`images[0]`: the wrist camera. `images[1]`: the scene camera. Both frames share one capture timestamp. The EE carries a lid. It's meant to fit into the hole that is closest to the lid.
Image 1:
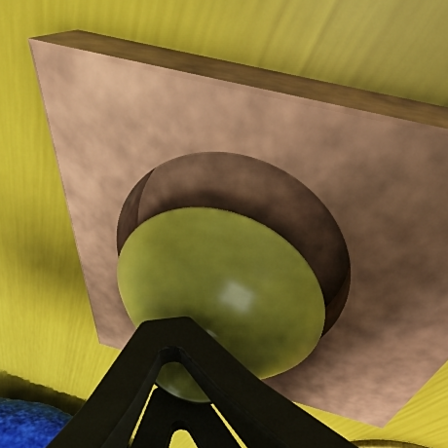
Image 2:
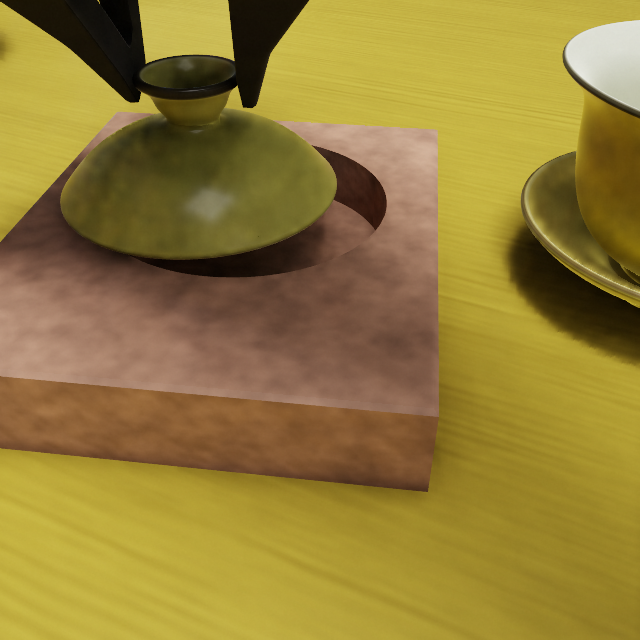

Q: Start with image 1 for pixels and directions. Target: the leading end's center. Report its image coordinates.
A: [216, 308]
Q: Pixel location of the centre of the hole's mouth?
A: [226, 280]
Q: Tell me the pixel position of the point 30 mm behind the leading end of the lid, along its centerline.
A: [188, 370]
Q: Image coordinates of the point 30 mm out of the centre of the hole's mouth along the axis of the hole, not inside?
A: [197, 342]
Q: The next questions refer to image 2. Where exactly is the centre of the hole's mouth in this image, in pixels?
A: [244, 197]
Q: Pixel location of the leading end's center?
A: [201, 188]
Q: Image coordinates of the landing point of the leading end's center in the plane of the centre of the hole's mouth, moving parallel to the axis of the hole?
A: [202, 191]
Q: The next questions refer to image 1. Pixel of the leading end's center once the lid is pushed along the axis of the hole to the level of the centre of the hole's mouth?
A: [217, 306]
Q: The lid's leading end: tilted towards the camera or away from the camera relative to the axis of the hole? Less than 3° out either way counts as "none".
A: none
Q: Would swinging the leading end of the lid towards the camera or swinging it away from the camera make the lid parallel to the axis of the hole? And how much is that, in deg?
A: away, 0.9°
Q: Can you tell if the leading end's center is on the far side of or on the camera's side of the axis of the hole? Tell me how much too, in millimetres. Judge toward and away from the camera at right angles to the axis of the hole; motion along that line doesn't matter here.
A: far side, 13 mm
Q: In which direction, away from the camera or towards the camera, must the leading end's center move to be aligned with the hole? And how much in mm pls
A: towards, 13 mm
